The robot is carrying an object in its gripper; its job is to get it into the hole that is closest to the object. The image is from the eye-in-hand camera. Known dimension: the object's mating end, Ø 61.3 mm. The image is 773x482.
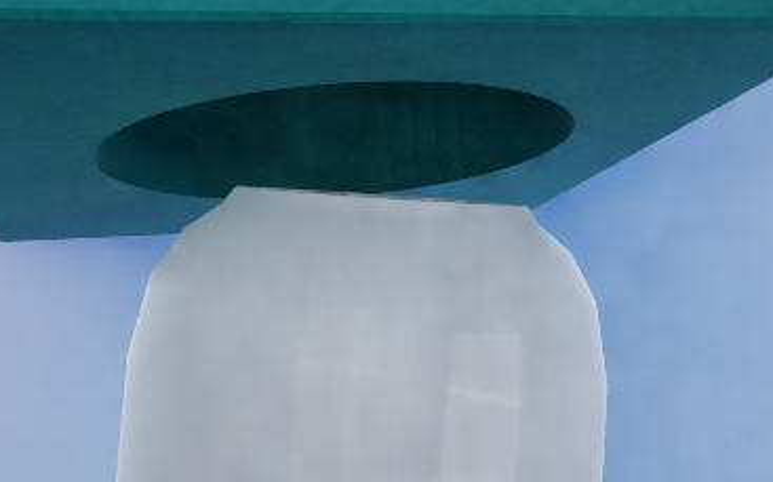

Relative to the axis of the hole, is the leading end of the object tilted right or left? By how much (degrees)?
right, 9 deg
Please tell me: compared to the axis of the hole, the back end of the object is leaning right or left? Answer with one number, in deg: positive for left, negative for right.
9
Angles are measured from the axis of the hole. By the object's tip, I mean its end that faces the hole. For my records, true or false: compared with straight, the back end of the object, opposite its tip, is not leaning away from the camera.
False
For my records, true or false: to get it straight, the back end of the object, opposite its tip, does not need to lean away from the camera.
True
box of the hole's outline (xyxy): [93, 80, 574, 199]
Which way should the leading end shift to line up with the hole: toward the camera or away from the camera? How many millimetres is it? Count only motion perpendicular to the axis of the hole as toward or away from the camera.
away, 4.4 mm
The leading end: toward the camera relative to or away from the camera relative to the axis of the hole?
toward
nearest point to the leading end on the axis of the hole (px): (344,205)
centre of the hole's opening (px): (340,151)
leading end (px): (382,196)
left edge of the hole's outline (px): (100,170)
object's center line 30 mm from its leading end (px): (366,426)
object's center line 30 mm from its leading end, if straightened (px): (402,431)
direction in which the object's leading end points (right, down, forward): [0.07, -1.00, 0.04]
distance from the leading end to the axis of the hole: 6.7 mm
